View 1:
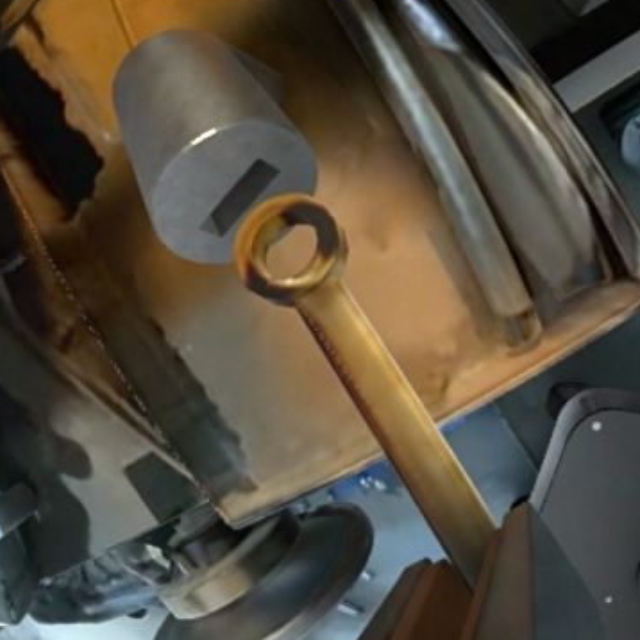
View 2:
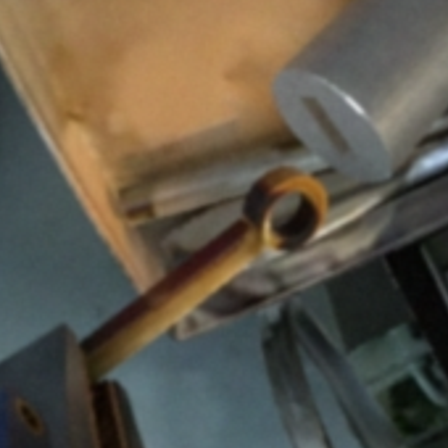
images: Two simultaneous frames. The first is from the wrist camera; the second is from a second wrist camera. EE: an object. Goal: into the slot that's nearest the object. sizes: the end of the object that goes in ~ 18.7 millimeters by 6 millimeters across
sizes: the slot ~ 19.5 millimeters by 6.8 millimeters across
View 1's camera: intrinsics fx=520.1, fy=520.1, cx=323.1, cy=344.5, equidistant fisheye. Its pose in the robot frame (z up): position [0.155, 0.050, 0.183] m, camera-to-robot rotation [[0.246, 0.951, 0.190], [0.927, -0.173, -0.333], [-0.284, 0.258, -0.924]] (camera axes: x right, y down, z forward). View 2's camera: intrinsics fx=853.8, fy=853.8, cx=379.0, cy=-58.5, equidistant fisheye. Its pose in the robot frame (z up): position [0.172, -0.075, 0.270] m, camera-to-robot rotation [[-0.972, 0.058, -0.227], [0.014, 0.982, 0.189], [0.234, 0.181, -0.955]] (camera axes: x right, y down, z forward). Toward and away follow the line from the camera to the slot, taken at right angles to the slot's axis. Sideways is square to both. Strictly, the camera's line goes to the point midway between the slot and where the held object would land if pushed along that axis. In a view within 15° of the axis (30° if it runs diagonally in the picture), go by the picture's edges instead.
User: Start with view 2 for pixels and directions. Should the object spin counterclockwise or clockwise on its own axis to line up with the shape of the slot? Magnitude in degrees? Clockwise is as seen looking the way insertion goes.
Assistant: counterclockwise, 14 degrees
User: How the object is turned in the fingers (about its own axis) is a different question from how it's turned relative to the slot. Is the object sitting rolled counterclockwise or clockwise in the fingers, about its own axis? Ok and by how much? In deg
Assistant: clockwise, 13 degrees
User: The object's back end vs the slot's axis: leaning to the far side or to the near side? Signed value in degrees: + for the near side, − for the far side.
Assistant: -8
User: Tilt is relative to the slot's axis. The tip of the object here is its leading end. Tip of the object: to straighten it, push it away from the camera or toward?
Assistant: Away
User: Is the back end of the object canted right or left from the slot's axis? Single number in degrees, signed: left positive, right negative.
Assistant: 8
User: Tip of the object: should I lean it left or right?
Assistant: Left.
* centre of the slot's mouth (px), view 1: (238,199)
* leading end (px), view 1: (265,212)
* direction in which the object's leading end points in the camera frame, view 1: [-0.50, -0.81, 0.31]
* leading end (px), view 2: (316,183)
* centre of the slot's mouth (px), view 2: (329,128)
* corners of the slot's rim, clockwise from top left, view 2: (299,97), (315,97), (359,159), (342,157)
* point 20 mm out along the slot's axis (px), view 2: (274,187)
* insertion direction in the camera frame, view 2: [0.59, -0.56, 0.58]
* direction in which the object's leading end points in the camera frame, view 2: [0.72, -0.53, 0.44]
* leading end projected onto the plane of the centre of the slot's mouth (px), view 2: (350,146)
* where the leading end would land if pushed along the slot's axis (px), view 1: (241,173)
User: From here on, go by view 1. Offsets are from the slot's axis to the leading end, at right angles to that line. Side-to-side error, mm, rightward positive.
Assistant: 3.1 mm
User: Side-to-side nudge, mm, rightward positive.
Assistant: -3.1 mm
